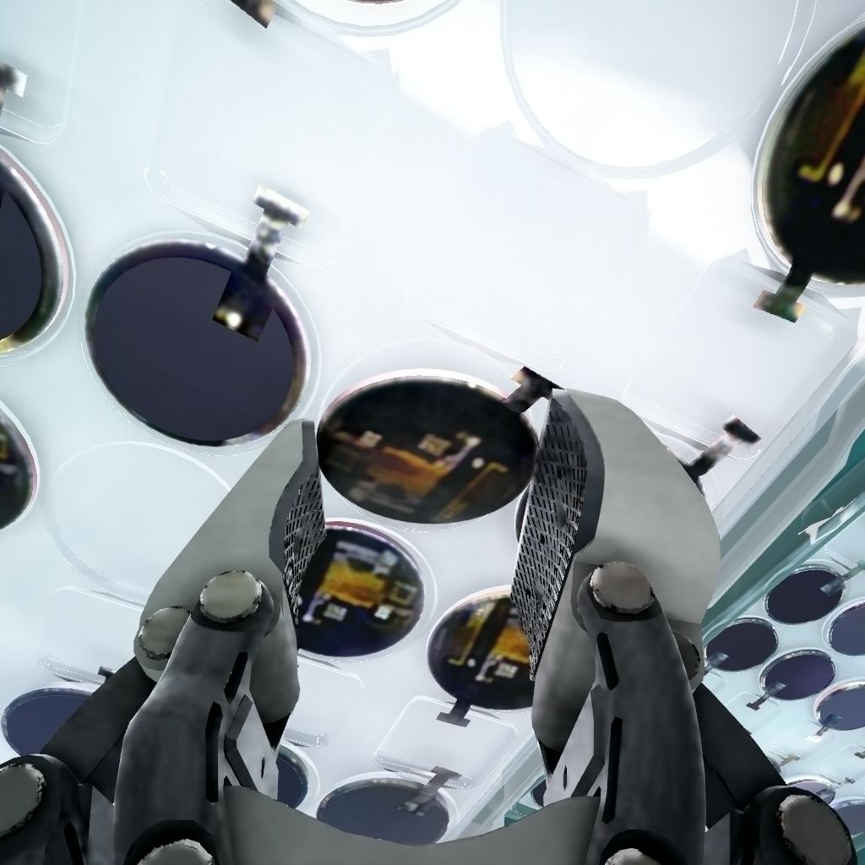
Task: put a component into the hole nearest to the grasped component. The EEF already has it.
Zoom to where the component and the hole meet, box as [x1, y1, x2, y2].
[220, 150, 680, 610]
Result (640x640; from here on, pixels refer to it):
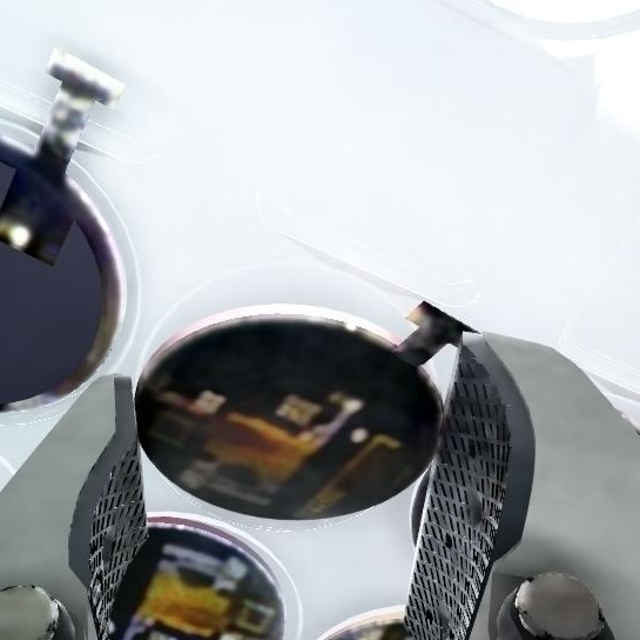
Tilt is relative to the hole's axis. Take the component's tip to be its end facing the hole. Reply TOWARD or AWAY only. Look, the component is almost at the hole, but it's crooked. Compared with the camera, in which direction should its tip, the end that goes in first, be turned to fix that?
AWAY
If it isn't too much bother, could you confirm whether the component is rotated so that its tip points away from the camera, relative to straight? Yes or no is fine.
No
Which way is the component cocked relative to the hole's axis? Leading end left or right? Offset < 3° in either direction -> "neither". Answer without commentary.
neither
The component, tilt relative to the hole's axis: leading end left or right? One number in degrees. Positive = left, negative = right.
-1
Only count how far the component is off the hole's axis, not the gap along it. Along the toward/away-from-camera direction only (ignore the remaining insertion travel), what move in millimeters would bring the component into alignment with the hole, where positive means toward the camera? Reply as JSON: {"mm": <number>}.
{"mm": -3}
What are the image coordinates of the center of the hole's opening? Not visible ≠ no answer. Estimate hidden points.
[287, 404]
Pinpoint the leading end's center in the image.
[288, 417]
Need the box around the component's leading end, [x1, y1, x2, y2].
[135, 301, 443, 505]
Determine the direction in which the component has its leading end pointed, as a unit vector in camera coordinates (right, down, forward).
[0.04, -0.73, 0.68]
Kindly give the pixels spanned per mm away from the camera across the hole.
5.4
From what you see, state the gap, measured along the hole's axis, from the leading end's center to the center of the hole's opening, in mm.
9 mm
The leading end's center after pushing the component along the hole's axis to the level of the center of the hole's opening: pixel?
[289, 387]
